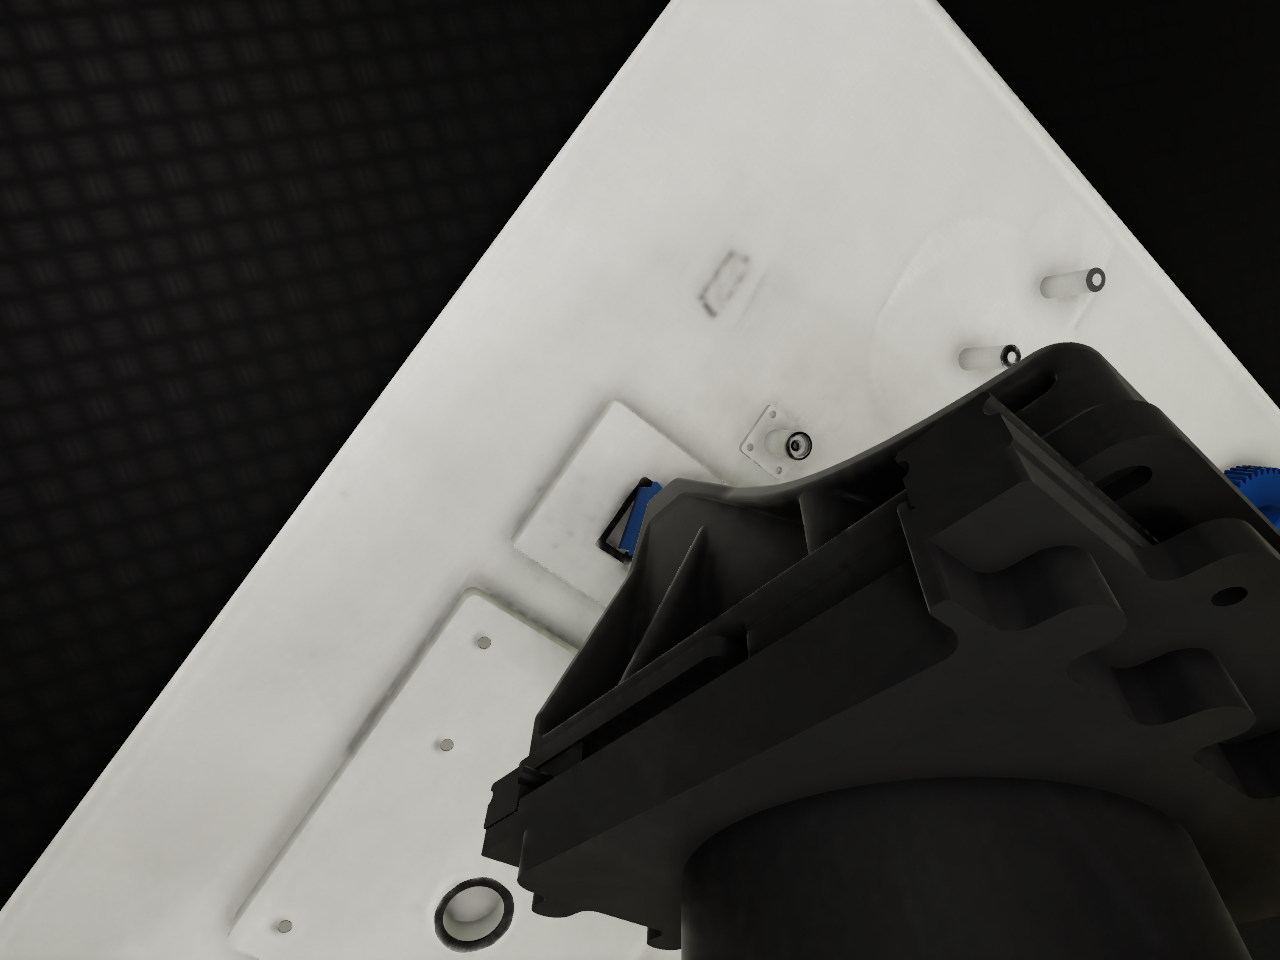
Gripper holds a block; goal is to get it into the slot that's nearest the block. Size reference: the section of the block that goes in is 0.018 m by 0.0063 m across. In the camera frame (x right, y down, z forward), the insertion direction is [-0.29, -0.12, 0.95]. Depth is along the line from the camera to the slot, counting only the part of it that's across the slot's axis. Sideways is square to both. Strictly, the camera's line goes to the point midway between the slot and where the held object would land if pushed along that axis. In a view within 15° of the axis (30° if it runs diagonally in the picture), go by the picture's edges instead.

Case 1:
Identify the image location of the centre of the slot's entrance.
(634, 520)
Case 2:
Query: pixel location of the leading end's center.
(638, 520)
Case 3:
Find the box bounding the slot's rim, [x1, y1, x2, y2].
[604, 485, 662, 555]
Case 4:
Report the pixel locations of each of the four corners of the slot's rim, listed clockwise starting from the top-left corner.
(643, 485), (662, 500), (624, 555), (604, 541)
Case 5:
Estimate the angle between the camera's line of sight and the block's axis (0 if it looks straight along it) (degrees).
26
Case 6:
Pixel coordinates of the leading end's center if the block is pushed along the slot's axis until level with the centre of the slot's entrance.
(633, 518)
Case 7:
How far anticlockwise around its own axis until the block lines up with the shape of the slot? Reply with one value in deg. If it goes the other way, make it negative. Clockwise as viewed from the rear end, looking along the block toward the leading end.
-13
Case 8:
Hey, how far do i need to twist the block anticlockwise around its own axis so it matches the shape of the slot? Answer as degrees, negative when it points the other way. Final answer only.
-13
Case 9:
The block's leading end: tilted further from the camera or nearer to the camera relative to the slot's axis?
nearer
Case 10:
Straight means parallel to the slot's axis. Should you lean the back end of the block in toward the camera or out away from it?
toward
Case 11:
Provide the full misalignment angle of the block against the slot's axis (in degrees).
11
